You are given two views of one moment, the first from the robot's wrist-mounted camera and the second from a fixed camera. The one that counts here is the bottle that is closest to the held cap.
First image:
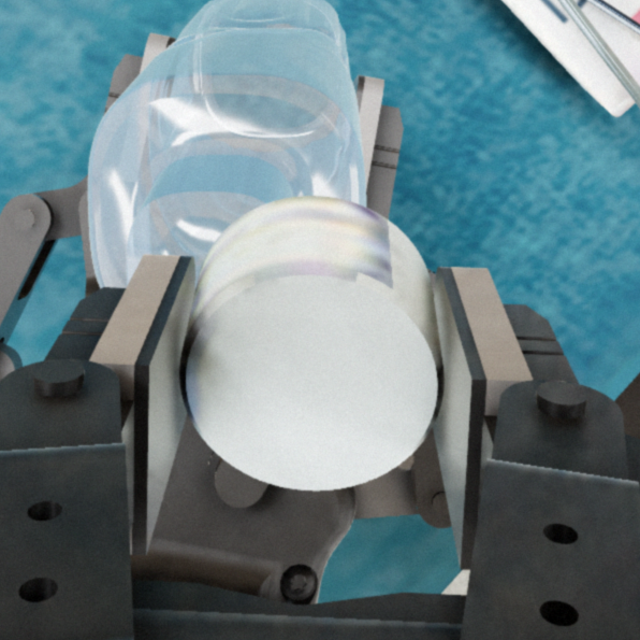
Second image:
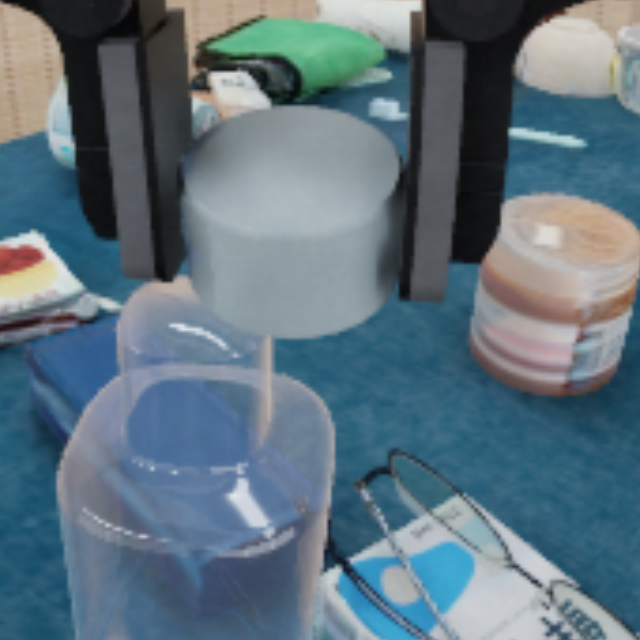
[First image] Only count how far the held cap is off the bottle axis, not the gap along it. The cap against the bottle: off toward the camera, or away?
toward the camera
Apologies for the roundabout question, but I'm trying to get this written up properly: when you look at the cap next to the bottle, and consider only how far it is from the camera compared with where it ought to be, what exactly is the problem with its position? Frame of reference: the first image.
It's too close to the camera
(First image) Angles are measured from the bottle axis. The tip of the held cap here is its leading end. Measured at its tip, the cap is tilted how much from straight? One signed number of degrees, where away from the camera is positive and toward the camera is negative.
-11°
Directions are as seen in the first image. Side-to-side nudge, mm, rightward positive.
-15.9 mm
